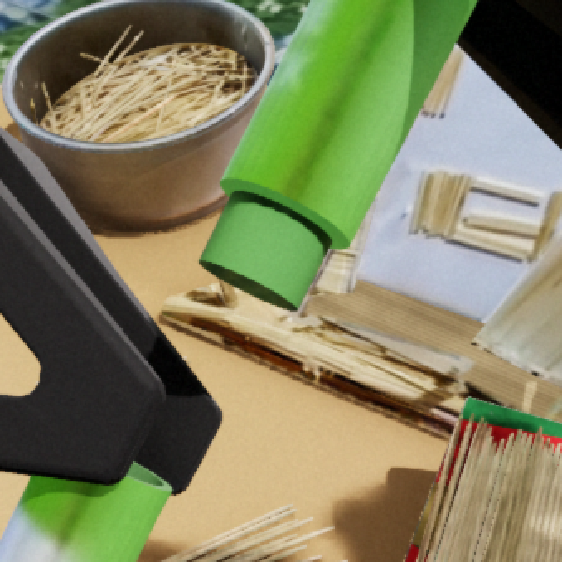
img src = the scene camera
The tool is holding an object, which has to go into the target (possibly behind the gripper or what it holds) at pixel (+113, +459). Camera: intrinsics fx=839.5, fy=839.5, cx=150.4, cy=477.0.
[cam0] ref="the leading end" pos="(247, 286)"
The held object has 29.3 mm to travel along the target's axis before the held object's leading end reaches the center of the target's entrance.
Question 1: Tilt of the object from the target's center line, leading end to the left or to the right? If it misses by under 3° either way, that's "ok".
ok
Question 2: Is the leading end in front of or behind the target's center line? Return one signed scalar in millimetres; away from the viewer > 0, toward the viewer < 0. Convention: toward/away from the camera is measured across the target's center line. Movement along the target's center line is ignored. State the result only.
-4
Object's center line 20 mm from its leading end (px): (319, 146)
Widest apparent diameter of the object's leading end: 110 px
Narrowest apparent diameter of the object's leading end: 15 px
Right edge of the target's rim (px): (164, 485)
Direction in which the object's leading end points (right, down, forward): [-0.45, 0.89, 0.12]
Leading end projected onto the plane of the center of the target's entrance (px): (148, 482)
